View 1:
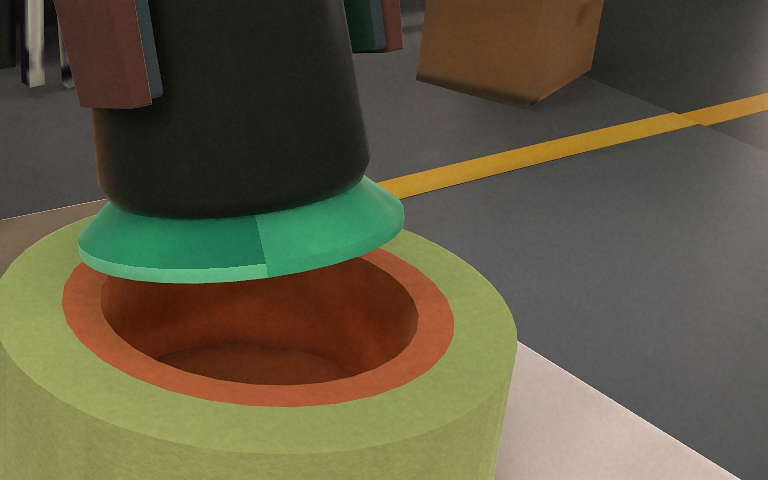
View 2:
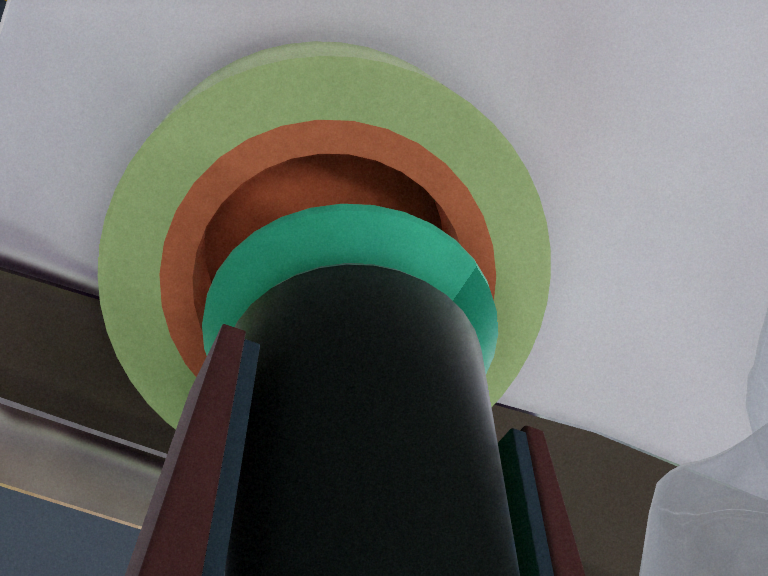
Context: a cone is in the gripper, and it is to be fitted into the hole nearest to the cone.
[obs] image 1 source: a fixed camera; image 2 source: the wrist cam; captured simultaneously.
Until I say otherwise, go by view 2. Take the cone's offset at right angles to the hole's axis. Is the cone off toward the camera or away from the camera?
away from the camera
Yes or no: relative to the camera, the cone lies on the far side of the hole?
Yes
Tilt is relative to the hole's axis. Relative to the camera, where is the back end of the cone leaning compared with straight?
Away from the camera
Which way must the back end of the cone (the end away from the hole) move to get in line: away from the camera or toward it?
Toward it
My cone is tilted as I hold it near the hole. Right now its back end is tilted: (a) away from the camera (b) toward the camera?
a
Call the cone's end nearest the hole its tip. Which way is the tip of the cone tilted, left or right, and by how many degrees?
Right, 6 degrees
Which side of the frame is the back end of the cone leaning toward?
Left
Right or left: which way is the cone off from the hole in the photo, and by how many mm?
Right, 3 mm
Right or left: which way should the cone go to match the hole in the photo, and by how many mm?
Left, 3 mm
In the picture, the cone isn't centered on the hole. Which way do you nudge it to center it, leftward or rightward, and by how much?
Leftward, 3 mm
